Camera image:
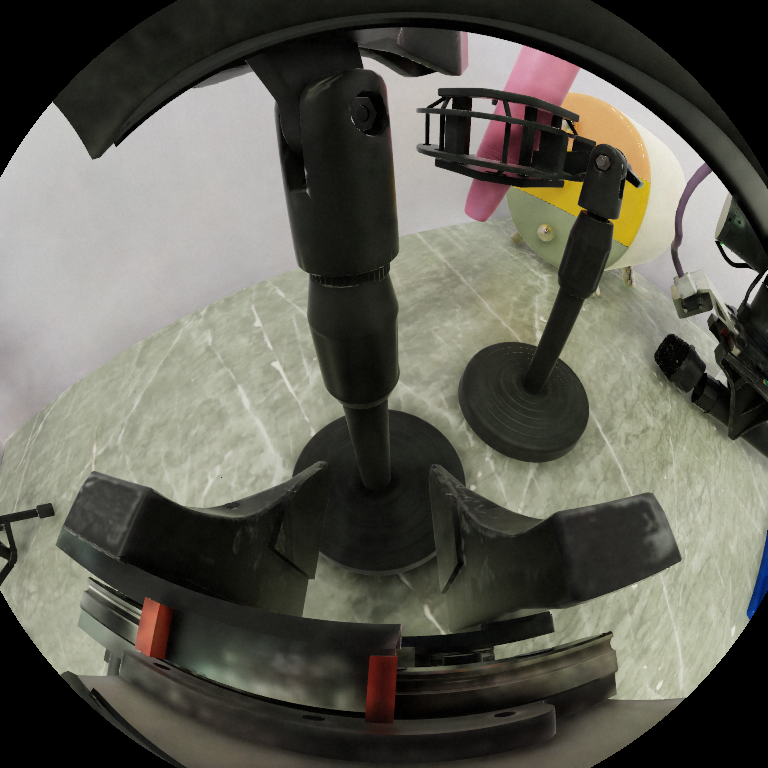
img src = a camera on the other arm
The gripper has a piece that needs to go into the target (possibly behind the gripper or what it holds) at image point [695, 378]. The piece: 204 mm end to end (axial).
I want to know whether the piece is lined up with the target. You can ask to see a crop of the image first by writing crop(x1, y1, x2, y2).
crop(650, 330, 750, 430)
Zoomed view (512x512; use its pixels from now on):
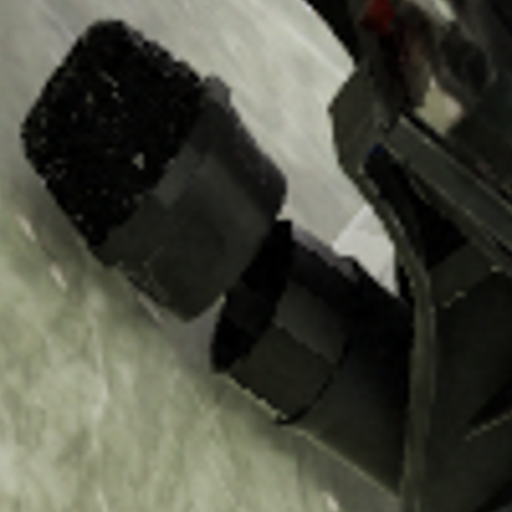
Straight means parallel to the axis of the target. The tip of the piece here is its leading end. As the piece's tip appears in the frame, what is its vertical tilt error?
Tip tilted down
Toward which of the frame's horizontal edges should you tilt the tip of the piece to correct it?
Toward the top edge
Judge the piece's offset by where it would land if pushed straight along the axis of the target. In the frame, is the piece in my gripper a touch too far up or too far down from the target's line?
down
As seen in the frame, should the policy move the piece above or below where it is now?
Above
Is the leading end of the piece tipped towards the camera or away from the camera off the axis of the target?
Towards
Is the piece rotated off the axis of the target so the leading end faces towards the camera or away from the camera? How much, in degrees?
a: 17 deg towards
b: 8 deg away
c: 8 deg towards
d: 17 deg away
c
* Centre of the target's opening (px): (233, 249)
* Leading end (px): (250, 295)
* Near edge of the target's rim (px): (247, 263)
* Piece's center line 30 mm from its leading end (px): (343, 359)
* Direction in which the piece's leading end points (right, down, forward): [-0.72, -0.45, 0.53]
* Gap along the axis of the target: 10 mm
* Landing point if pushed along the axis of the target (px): (222, 265)
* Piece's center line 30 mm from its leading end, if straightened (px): (332, 388)
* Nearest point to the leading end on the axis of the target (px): (261, 280)
